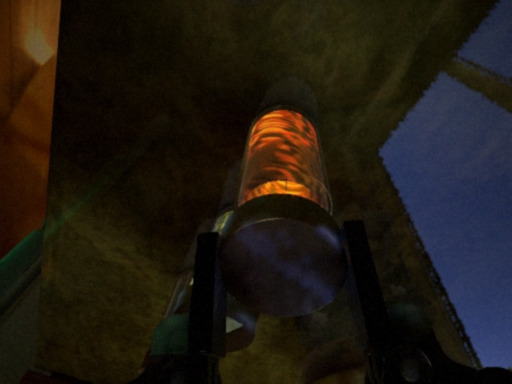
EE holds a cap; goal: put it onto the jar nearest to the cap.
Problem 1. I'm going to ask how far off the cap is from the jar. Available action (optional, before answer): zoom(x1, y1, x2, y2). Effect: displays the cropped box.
zoom(170, 130, 350, 310)
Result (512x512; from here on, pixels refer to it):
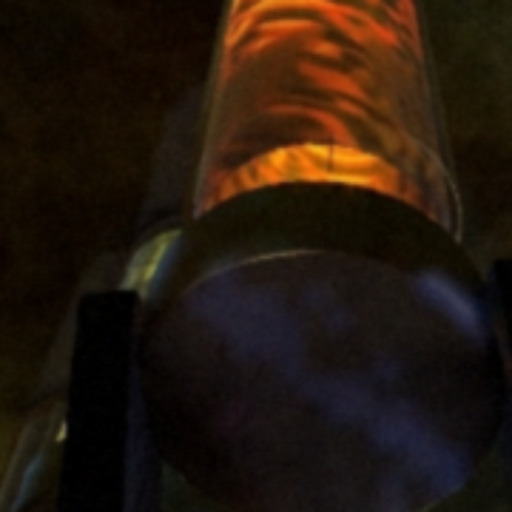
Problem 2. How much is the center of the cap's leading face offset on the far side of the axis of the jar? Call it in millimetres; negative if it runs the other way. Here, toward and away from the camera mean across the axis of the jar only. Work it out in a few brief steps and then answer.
Leading end at (315, 332), jar at (317, 287)
Gap along the axis ≈ 8.2 mm
Pushed straight on, it lands at (317, 290)
Its miss has a component of 3.3 px further from the camera
Scale that way ≈ 5.46 px/mm
Offset = 3.3 / 5.46 = 0.6 mm
=> 0.6
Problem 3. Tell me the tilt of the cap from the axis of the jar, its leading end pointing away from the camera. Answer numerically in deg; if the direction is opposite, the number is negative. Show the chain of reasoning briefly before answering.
Leading end at (315, 332)
10 mm back along its center line: (313, 384)
If it were straight, that would be at (311, 389)
The difference has a component of 5.3 px nearer to the camera
At about 5.72 px/mm, that's 5.3 / 5.72 = 0.9 mm
Its rear end leans asin(0.9 / 10) = 5° that way, so its leading end points further from the camera
=> 5
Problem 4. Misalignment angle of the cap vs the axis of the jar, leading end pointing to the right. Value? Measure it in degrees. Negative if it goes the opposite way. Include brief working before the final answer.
Leading end at (315, 332)
10 mm back along its center line: (313, 384)
If it were straight, that would be at (311, 389)
The difference has a component of 2.1 px to the right
At about 8.27 px/mm, that's 2.1 / 8.27 = 0.3 mm
Its rear end leans asin(0.3 / 10) = 2° that way, so its leading end points to the left
=> -2
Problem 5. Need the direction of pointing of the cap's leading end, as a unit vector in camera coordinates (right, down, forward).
[0.09, -0.48, 0.87]
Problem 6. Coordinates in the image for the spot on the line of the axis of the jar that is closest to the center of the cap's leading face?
(314, 328)
